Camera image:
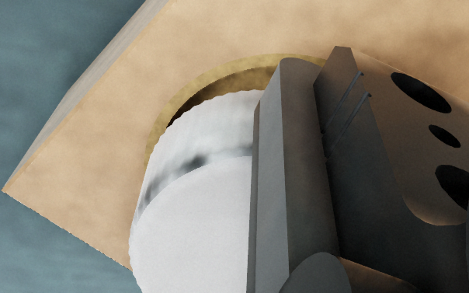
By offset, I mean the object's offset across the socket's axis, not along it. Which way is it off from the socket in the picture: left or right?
Left
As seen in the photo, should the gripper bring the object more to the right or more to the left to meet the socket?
It should bring it more to the right.
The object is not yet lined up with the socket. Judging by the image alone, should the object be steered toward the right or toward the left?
Toward the right
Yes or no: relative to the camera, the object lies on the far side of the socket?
No
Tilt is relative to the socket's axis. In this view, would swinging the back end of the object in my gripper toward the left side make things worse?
No
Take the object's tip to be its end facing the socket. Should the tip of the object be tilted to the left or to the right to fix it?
The tip should be tilted to the right.
